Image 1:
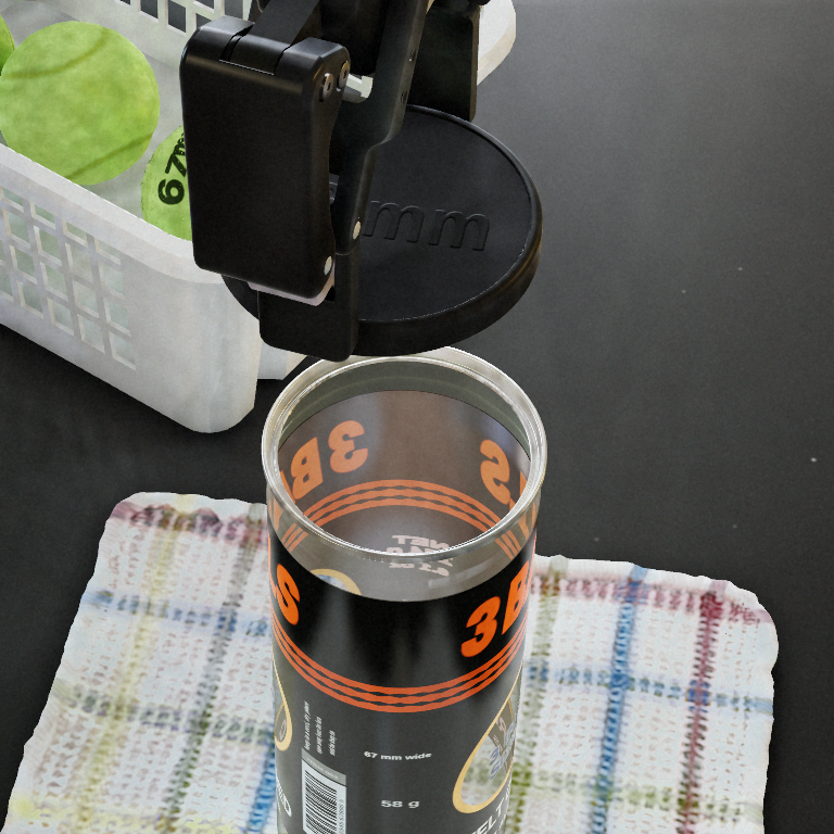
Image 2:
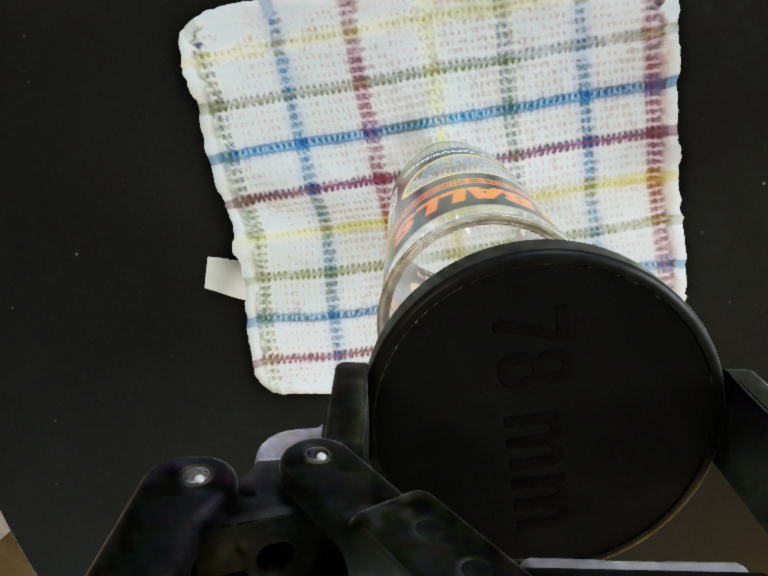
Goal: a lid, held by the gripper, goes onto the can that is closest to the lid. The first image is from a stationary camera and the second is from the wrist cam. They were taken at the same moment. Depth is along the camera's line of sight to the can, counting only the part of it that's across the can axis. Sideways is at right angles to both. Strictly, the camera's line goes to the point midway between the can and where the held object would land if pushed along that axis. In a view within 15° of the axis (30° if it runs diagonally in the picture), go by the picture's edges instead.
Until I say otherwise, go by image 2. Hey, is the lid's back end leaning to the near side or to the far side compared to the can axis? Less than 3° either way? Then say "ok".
ok
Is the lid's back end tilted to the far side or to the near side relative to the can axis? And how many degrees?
0°
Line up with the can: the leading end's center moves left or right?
left
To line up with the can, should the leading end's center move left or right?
left
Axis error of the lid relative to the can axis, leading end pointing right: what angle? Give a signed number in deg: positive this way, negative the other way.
0
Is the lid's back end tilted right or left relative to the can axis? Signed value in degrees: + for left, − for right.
0
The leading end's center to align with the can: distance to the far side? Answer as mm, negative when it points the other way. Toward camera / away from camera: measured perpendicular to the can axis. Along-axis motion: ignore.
8.3
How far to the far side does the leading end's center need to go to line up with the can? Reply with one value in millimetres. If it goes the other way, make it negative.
8.3
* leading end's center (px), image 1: (377, 237)
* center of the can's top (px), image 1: (404, 444)
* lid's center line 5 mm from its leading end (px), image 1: (377, 222)
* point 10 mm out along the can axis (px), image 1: (405, 419)
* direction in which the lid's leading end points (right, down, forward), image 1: [-0.02, 0.66, 0.75]
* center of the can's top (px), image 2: (490, 325)
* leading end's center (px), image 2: (534, 405)
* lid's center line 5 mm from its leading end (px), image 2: (538, 416)
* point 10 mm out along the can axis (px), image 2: (493, 337)
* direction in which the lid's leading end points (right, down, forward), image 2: [0.02, -0.32, 0.95]
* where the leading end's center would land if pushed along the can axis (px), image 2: (495, 299)
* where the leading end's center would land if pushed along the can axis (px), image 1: (372, 431)
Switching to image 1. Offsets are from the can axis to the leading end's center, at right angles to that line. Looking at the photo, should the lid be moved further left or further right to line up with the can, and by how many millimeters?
Further right, 8.4 mm
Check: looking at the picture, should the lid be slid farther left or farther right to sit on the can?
Farther right
